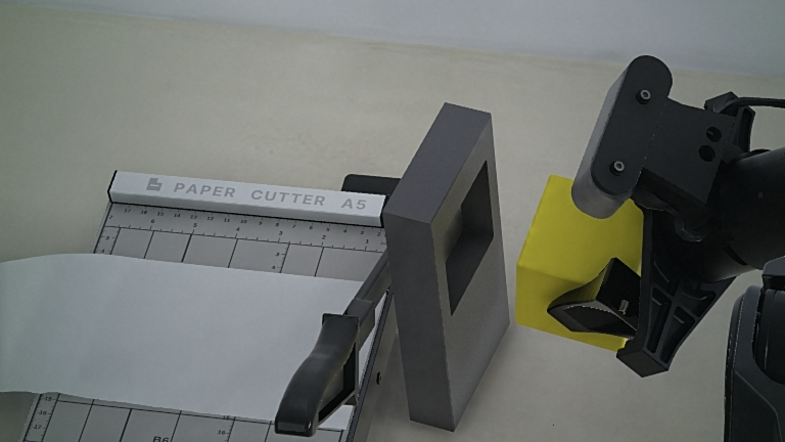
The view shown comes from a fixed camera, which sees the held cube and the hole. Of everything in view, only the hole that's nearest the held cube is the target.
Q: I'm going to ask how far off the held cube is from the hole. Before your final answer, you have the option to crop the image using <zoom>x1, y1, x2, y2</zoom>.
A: <zoom>370, 80, 710, 420</zoom>
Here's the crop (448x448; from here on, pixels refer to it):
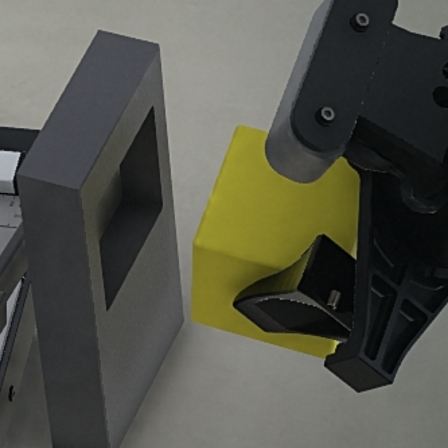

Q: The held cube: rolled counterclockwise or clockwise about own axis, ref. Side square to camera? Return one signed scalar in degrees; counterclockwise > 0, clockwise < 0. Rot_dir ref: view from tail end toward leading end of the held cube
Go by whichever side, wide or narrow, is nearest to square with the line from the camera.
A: -31

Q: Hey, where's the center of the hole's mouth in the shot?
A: (130, 208)

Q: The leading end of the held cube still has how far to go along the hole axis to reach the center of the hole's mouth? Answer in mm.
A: 33.9 mm

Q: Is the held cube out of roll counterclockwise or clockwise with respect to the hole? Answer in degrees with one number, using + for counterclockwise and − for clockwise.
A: +8

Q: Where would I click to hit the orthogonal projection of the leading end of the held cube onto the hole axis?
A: (207, 228)

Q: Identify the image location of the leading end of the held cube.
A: (212, 222)

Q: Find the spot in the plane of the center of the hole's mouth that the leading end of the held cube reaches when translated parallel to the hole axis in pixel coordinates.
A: (135, 203)

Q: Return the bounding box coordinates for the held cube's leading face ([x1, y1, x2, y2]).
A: [189, 121, 236, 322]

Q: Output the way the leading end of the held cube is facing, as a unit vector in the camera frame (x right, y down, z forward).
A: [-0.95, -0.26, 0.19]

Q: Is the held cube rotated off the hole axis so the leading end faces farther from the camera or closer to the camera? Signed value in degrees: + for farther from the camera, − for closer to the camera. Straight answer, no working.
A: -8

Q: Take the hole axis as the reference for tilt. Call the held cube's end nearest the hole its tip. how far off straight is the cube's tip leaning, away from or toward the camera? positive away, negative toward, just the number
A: -8°

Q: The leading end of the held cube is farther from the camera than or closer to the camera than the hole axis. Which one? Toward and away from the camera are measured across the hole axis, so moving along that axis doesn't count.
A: farther

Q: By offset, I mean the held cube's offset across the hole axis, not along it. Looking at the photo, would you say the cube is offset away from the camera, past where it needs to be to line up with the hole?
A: Yes

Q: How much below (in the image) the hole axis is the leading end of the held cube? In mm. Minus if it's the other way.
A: -2.8

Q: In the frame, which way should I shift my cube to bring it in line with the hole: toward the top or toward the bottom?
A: bottom

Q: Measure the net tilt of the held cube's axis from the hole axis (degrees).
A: 8
